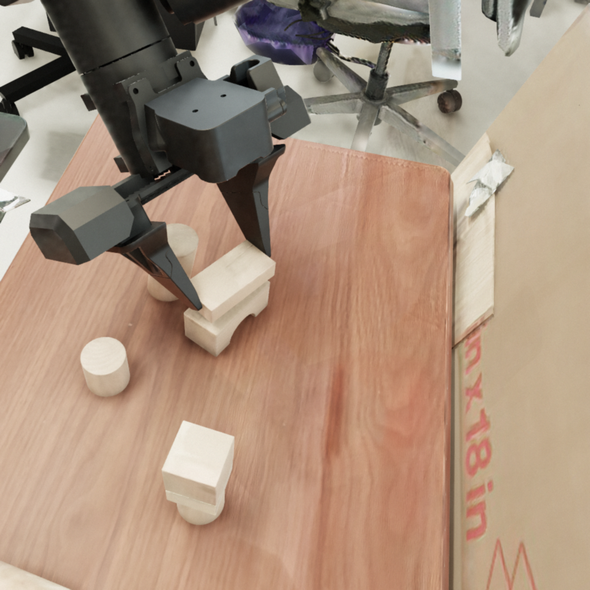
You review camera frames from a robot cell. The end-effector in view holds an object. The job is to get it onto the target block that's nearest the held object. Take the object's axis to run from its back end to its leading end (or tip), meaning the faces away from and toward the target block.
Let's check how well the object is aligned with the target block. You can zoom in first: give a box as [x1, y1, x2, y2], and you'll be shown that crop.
[130, 220, 300, 390]
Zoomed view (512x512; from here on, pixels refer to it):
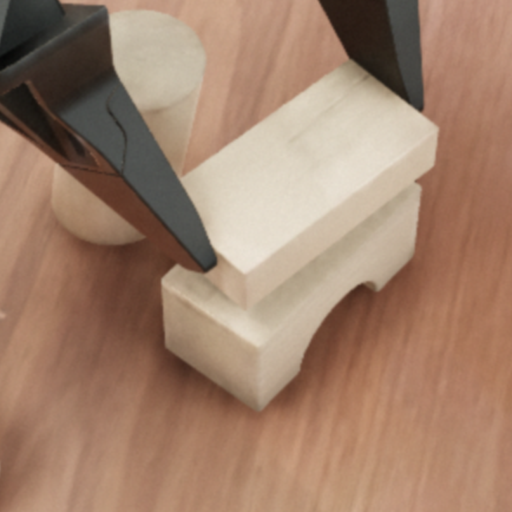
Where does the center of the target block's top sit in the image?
[295, 230]
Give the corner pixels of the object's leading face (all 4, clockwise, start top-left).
[156, 235], [347, 96], [435, 166], [245, 312]
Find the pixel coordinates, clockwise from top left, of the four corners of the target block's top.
[158, 277], [327, 122], [424, 185], [259, 348]
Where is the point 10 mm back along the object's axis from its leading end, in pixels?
[299, 172]
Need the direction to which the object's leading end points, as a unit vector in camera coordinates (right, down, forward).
[-0.09, 0.60, 0.79]
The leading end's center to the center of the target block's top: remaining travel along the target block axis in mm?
11.8 mm
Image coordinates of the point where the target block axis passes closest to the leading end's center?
[296, 199]
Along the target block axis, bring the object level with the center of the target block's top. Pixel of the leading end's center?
[297, 230]
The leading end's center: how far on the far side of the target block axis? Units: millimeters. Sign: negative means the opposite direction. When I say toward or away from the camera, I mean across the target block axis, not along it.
-0.1
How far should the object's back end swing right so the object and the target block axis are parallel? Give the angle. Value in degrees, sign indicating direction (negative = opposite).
1
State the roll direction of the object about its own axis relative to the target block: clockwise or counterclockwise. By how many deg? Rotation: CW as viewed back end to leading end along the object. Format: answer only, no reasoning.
7° clockwise
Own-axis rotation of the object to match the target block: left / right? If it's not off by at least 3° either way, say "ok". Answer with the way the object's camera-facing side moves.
Right
